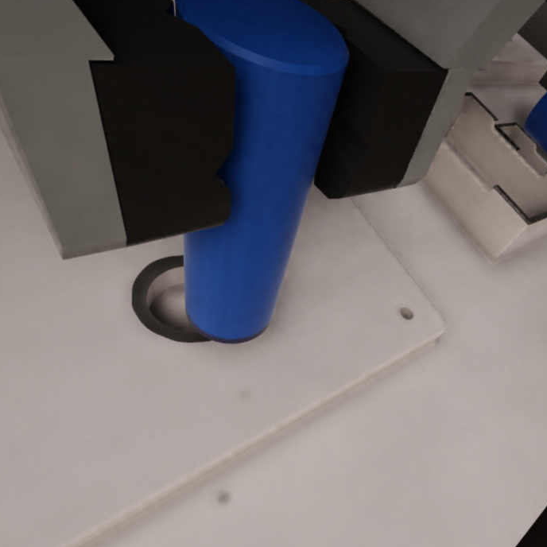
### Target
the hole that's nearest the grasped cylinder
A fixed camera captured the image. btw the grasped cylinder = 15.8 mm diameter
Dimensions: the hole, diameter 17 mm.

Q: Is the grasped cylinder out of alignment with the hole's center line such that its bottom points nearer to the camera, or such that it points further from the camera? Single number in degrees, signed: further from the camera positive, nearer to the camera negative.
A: -1

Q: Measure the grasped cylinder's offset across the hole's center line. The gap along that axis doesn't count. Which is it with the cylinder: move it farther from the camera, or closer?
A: Move it farther from the camera, 7 mm.

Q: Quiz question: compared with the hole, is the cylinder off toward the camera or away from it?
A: Toward it

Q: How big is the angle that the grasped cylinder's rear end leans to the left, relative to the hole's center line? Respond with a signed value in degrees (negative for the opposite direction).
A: 1

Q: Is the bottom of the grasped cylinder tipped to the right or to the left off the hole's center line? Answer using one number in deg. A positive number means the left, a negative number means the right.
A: -1
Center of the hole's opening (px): (192, 296)
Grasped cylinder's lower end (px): (230, 308)
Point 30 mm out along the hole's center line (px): (197, 183)
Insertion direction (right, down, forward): [-0.36, 0.52, 0.77]
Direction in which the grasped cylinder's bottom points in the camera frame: [-0.34, 0.53, 0.78]
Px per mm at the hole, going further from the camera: 4.0
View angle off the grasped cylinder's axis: 33°
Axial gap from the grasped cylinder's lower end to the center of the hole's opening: 8 mm
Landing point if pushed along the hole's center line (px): (227, 328)
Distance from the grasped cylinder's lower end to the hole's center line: 10 mm
